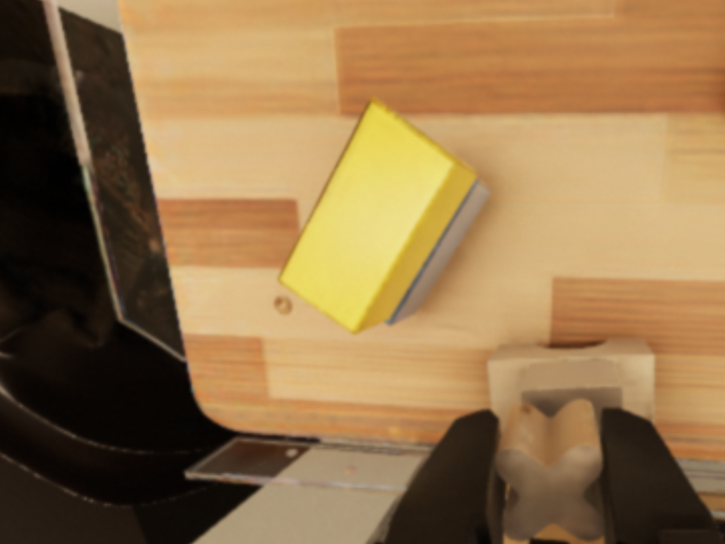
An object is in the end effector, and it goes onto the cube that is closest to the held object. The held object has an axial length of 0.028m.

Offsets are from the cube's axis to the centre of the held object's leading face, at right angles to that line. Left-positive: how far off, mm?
6 mm
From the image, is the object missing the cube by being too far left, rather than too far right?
Yes
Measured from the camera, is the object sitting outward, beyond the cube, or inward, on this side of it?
Inward
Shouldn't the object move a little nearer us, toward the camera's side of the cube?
No
